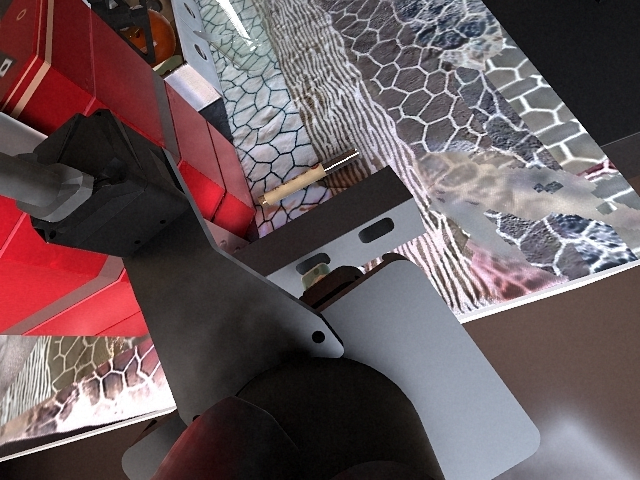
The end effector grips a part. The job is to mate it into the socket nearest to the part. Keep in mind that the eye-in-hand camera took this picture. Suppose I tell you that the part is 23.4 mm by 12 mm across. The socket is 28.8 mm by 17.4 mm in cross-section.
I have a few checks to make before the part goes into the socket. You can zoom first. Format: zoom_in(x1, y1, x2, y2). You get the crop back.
zoom_in(260, 230, 360, 330)
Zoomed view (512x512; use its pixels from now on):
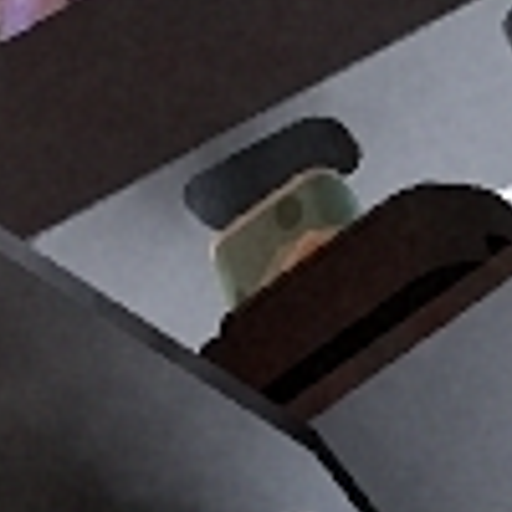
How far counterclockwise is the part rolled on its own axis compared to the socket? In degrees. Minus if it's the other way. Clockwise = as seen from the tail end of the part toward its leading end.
4
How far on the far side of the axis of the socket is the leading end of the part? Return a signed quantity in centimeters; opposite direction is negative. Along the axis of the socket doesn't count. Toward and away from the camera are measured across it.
-0.50
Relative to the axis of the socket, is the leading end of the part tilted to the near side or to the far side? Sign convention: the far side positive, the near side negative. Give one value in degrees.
12
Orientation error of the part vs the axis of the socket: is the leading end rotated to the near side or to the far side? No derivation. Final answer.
far side
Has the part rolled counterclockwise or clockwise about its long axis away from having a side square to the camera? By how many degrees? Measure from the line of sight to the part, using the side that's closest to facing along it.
counterclockwise, 19°
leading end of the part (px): (281, 222)
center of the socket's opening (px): (272, 175)
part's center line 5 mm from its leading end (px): (289, 243)
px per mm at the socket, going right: 6.3
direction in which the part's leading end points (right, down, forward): [-0.24, -0.51, 0.83]
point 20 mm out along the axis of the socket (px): (299, 273)
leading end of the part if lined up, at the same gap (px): (290, 241)
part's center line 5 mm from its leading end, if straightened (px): (288, 248)
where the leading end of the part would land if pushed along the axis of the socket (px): (263, 156)
